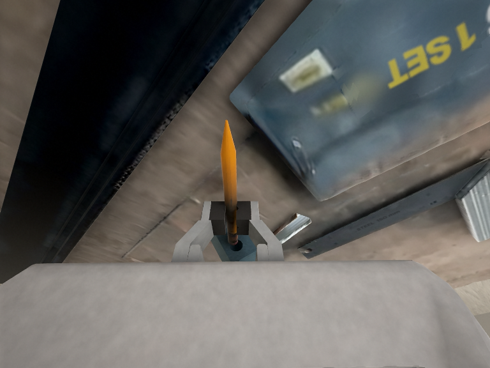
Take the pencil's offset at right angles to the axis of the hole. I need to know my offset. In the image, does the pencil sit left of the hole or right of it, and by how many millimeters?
Left of it, 2 mm
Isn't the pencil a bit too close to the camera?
No
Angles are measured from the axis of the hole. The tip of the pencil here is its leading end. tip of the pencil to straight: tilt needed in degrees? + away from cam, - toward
-4°
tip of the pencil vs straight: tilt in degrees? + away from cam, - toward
+4°
